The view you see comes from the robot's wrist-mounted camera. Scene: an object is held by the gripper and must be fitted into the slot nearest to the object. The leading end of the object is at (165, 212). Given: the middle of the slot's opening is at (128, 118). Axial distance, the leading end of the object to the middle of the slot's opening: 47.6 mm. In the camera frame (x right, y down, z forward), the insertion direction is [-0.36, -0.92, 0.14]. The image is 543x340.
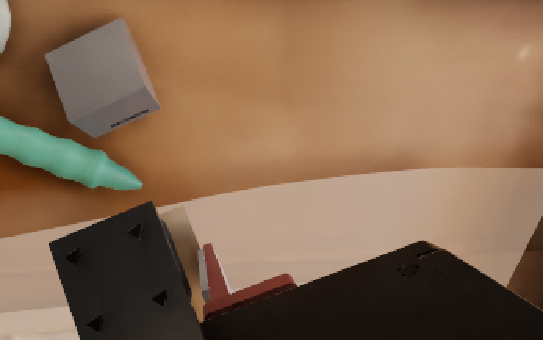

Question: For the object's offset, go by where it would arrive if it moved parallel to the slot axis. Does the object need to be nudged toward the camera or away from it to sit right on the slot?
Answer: Toward it
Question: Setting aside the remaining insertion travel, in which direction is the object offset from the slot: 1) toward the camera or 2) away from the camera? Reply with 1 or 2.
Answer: 2
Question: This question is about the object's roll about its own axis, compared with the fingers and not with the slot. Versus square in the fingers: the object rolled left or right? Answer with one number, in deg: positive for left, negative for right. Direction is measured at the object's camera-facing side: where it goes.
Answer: -5.5
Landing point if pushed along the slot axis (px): (130, 121)
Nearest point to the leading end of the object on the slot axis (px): (164, 211)
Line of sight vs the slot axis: 67.8°
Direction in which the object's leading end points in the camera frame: [-0.36, -0.92, 0.14]
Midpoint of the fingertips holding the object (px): (187, 273)
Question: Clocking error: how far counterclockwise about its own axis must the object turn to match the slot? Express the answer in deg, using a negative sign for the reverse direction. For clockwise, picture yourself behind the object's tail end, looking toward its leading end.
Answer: 6.8
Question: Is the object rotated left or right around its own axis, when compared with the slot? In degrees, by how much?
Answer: 6.8° right
